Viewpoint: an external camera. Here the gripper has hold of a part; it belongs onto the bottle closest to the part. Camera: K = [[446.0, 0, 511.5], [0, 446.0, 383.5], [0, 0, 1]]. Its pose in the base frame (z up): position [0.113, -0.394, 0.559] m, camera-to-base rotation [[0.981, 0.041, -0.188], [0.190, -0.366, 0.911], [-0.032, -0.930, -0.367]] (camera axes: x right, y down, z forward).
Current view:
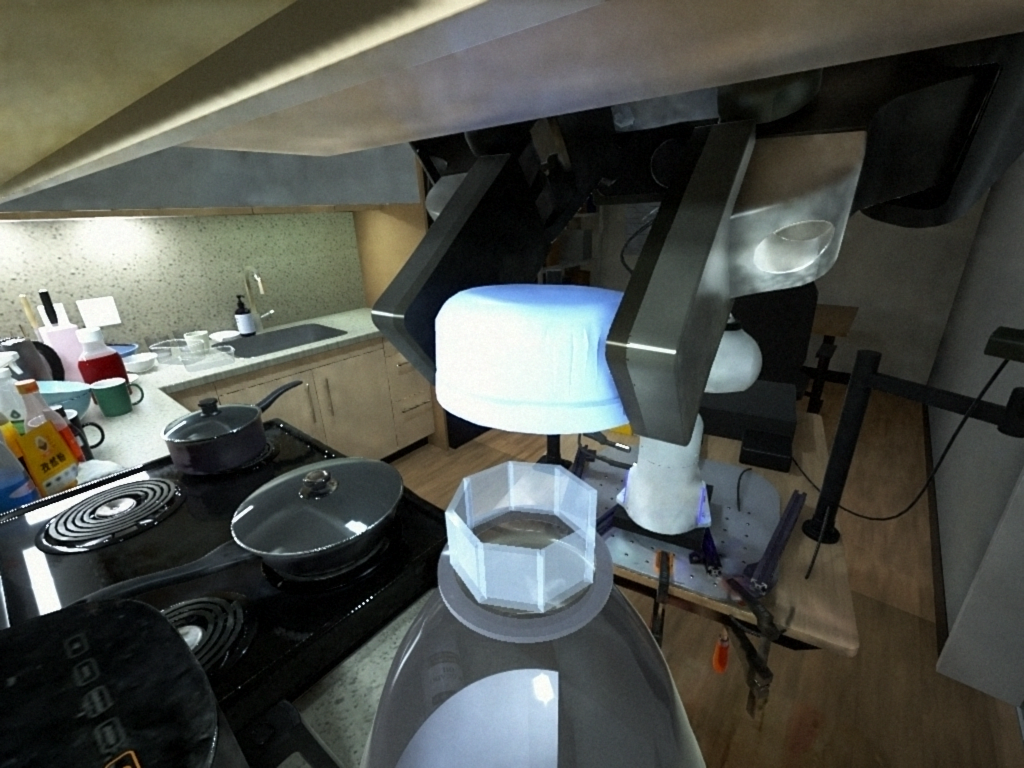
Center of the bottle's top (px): [523, 501]
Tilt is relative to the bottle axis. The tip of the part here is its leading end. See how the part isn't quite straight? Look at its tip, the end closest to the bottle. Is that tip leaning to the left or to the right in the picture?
Left
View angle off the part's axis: 71°
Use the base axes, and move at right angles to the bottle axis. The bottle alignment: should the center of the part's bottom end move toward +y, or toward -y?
+y
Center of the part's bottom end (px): [542, 391]
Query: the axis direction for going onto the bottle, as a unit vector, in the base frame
[0.00, 0.00, -1.00]
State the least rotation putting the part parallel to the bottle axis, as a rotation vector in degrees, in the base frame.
[4, -2, 0]
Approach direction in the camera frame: [0.03, 0.93, 0.37]
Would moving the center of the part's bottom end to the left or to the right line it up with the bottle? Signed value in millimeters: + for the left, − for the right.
+3.4
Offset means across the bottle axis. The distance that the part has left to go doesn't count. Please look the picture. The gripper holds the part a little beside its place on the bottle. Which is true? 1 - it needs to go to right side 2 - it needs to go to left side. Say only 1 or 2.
2
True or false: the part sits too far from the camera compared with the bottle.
False
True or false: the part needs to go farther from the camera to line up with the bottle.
True
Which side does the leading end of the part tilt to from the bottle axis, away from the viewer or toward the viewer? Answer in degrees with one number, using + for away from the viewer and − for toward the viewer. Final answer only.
-3
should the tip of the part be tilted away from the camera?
yes
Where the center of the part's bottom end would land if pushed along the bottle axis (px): [543, 505]
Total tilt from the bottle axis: 4°
